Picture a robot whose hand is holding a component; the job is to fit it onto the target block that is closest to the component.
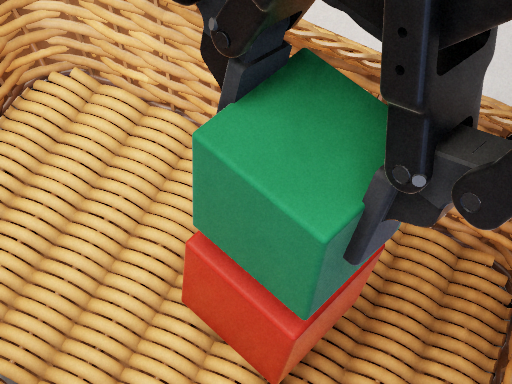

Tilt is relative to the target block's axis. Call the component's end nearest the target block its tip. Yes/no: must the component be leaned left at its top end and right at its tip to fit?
no
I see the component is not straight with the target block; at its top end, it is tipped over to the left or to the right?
It is tipped to the left.
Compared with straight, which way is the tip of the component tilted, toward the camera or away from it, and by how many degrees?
Toward the camera, 2°
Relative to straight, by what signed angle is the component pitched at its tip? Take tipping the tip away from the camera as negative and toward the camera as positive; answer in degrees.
+2°
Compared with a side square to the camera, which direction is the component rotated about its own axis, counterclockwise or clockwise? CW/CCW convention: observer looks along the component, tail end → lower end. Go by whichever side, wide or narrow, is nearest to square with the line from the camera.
clockwise
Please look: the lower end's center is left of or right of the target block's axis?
right
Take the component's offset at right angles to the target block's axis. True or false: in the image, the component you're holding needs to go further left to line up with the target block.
True
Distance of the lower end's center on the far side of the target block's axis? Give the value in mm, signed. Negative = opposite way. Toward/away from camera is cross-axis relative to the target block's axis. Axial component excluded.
2
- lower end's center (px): (296, 226)
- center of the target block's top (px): (287, 242)
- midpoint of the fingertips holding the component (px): (297, 198)
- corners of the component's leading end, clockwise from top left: (190, 225), (289, 142), (400, 228), (304, 324)
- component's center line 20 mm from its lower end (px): (302, 193)
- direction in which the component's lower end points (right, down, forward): [-0.06, 0.55, 0.83]
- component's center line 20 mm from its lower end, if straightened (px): (305, 196)
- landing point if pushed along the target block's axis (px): (292, 238)
